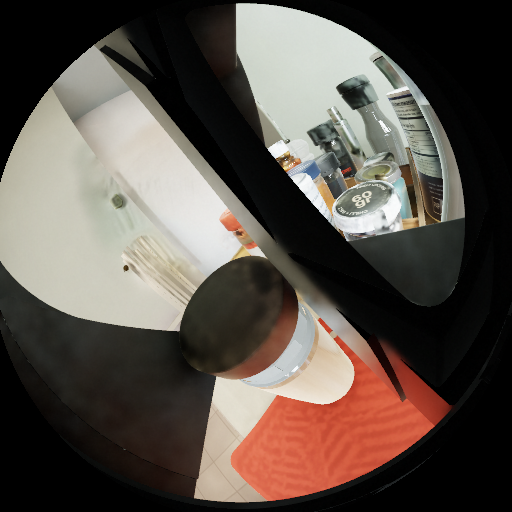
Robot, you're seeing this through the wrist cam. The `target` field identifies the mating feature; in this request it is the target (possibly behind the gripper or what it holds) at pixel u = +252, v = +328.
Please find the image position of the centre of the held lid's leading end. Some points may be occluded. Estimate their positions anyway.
(241, 320)

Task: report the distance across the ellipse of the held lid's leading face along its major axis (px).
119

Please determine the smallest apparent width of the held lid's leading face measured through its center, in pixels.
87

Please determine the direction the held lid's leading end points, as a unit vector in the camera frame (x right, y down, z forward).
[0.55, 0.63, 0.56]

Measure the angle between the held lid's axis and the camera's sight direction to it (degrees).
46

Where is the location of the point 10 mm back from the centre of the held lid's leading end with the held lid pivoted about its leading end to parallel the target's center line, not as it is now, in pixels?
(224, 307)

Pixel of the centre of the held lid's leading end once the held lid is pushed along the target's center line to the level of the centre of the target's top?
(251, 328)

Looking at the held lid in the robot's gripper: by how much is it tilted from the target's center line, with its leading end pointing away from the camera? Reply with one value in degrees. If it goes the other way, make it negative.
8

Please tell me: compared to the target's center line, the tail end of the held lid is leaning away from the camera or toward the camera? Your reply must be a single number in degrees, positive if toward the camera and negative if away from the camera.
8

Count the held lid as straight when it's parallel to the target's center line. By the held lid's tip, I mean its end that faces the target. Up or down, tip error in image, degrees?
Up 3°

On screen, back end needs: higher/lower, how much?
Higher, 3°

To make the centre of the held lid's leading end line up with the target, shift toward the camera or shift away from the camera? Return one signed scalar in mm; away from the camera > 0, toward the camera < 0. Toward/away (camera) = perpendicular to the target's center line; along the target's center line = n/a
-0.4

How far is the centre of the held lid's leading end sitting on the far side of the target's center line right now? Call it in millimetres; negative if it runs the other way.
0.4
